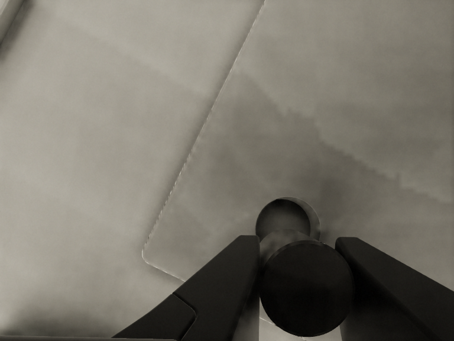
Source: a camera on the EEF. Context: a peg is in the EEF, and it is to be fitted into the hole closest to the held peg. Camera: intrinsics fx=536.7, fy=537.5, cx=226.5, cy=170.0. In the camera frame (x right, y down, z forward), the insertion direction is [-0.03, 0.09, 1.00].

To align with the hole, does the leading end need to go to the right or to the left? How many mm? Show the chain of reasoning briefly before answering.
Leading end at (286, 259), hole at (288, 229)
Gap along the axis ≈ 1.1 mm
Pushed straight in, it lands at (285, 259)
Its miss has a component of 2.9 px to the left
Scale that way ≈ 3.83 px/mm
Offset = 2.9 / 3.83 = 0.8 mm
Answer: Right, 0.8 mm
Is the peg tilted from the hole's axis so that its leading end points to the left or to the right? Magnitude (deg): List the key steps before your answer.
Leading end at (286, 259)
30 mm back along its center line: (296, 274)
If it were straight, that would be at (306, 271)
The difference has a component of 9.9 px to the left
At about 4.93 px/mm, that's 9.9 / 4.93 = 2.0 mm
Its back end leans asin(2.0 / 30) = 4° that way, so its leading end points to the right
Answer: Right, 4°
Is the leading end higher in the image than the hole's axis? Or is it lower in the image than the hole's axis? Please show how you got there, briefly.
Leading end at (286, 259), hole at (288, 229)
Gap along the axis ≈ 1.1 mm
Pushed straight in, it lands at (285, 259)
Its miss has a component of 30.1 px toward the bottom of the picture
Scale that way ≈ 3.88 px/mm
Offset = 30.1 / 3.88 = 7.8 mm
Answer: Lower
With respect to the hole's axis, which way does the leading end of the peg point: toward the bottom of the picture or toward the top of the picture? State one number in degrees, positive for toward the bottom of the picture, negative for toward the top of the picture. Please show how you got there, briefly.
Leading end at (286, 259)
30 mm back along its center line: (296, 274)
If it were straight, that would be at (306, 271)
The difference has a component of 2.7 px toward the bottom of the picture
At about 5.02 px/mm, that's 2.7 / 5.02 = 0.5 mm
Its back end leans asin(0.5 / 30) = 1° that way, so its leading end points toward the top of the picture
Answer: -1
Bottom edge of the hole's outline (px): (288, 262)
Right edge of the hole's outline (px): (320, 229)
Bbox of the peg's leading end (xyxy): [255, 228, 317, 291]
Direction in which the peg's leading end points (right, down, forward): [0.04, 0.07, 1.00]
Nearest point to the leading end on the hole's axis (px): (288, 229)
